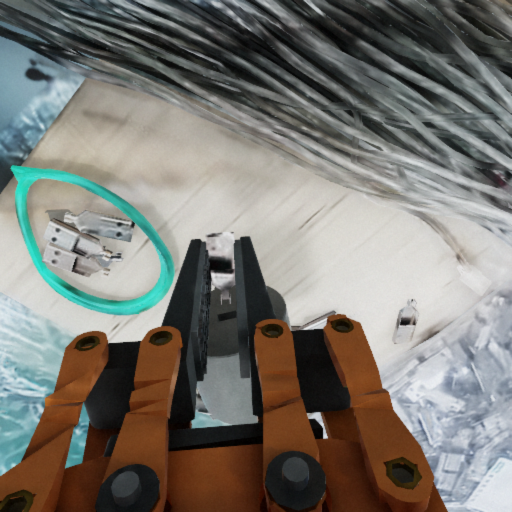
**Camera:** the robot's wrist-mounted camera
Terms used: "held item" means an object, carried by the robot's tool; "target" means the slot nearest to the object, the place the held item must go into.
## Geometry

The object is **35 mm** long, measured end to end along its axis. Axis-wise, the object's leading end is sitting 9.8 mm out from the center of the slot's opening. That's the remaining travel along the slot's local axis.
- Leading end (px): (225, 301)
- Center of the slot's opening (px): (230, 315)
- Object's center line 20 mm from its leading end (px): (222, 265)
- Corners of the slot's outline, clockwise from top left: (217, 314), (243, 308), (243, 316), (216, 322)
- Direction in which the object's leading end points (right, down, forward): [0.04, 0.87, 0.49]
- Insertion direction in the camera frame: [0.22, 0.85, 0.49]
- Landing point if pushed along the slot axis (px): (231, 317)
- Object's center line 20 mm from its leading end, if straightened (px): (214, 266)
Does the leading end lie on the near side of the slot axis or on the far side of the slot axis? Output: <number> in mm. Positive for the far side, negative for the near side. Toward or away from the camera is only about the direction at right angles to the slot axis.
-2
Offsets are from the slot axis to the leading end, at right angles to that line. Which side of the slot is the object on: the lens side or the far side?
the lens side
